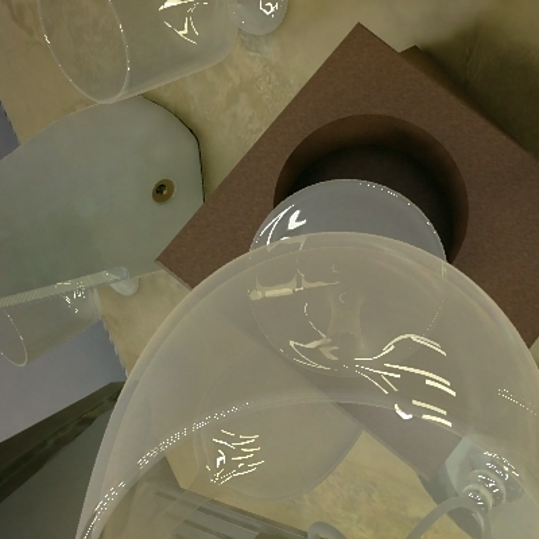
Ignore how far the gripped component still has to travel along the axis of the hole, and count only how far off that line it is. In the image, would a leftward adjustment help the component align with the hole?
No

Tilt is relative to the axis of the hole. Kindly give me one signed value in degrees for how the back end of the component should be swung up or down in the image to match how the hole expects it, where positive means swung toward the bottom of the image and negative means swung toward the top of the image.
-20°

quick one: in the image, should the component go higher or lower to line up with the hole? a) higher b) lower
a

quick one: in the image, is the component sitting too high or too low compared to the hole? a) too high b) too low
b
